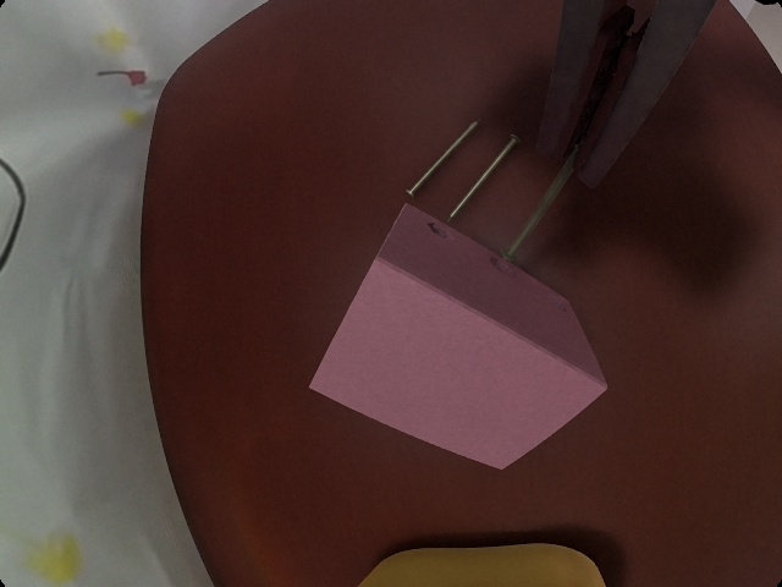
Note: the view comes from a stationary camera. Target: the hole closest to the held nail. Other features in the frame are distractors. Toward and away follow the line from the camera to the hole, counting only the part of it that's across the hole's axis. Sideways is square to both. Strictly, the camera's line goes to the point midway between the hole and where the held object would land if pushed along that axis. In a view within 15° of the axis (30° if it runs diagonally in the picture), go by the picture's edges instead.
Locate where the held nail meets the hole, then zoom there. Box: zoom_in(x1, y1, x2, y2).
zoom_in(460, 150, 590, 280)
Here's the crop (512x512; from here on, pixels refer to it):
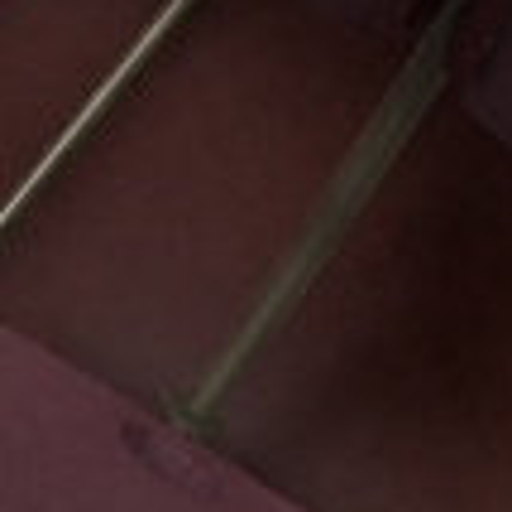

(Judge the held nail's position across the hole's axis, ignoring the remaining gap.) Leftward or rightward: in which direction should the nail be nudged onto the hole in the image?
Rightward

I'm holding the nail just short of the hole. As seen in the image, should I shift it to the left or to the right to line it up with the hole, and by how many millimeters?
To the right, 0.7 mm

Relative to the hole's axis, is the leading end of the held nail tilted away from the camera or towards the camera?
away

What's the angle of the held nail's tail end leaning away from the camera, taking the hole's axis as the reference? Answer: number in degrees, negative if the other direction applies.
-10.9
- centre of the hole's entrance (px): (170, 463)
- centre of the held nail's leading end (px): (191, 418)
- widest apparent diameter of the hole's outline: 125 px
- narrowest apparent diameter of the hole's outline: 35 px
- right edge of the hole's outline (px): (220, 502)
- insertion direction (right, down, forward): [-0.44, 0.73, 0.52]
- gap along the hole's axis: 3.6 mm
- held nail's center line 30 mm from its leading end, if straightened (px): (404, 109)
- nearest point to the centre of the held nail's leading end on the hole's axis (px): (195, 428)
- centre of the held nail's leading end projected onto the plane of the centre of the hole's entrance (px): (167, 452)
